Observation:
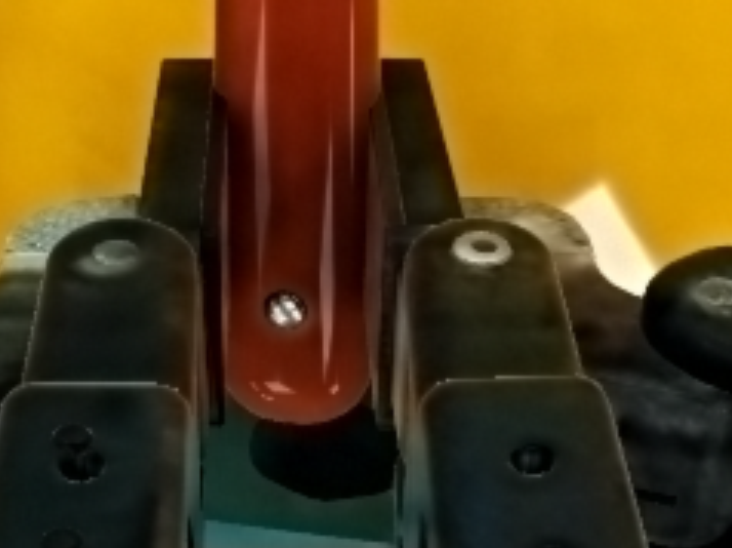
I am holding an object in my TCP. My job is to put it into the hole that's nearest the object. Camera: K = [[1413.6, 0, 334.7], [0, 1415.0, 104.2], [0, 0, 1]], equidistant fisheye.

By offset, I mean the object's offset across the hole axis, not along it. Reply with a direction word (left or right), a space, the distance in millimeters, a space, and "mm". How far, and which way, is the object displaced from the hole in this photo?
left 3.9 mm
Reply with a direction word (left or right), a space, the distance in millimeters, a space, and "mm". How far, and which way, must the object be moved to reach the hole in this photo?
right 3.9 mm
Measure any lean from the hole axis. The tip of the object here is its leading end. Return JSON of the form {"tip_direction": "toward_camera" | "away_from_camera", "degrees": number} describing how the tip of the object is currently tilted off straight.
{"tip_direction": "toward_camera", "degrees": 16}
